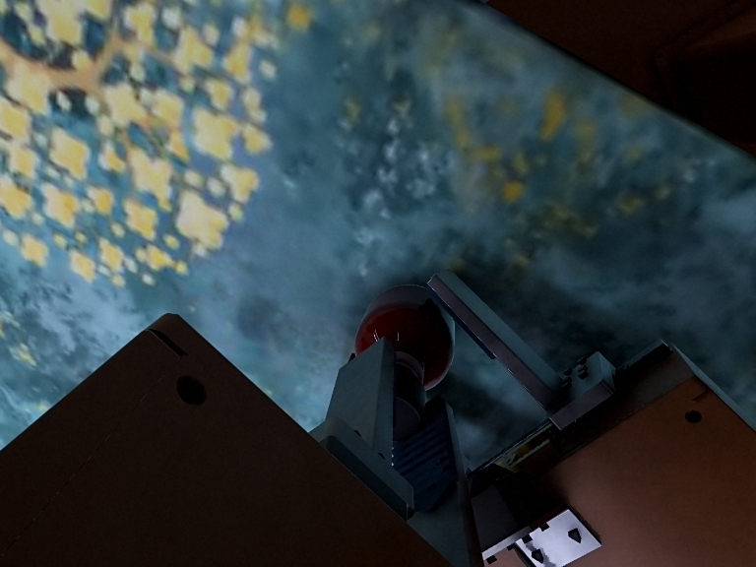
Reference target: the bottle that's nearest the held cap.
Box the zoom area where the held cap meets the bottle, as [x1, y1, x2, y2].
[350, 330, 450, 430]
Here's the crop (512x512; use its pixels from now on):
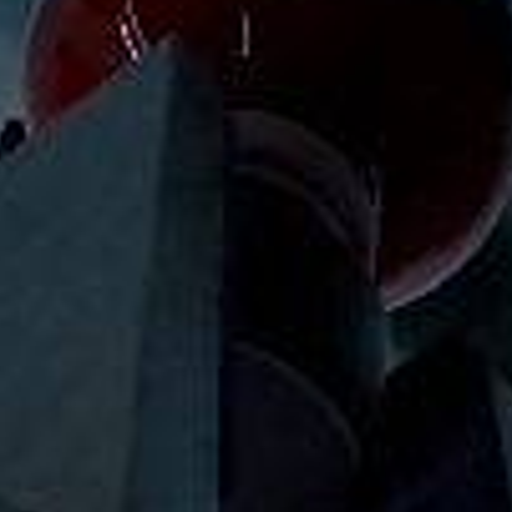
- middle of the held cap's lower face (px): [219, 318]
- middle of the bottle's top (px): [232, 266]
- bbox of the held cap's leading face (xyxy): [53, 185, 388, 443]
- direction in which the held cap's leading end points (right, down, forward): [0.16, -0.46, 0.87]
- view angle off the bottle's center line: 36°
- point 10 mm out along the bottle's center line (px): [214, 343]
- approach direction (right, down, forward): [0.18, -0.37, 0.91]
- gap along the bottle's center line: 4 mm
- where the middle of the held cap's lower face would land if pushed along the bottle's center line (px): [227, 286]
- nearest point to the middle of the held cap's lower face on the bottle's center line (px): [225, 298]

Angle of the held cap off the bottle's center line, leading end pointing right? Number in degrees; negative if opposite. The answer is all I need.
-2

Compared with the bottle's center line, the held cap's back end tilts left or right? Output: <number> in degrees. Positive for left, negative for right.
-2

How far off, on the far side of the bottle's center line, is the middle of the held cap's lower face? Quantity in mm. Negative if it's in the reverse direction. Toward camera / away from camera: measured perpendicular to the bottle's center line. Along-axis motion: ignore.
2

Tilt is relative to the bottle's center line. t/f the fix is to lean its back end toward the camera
true

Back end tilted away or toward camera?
away
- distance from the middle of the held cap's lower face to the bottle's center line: 2 mm
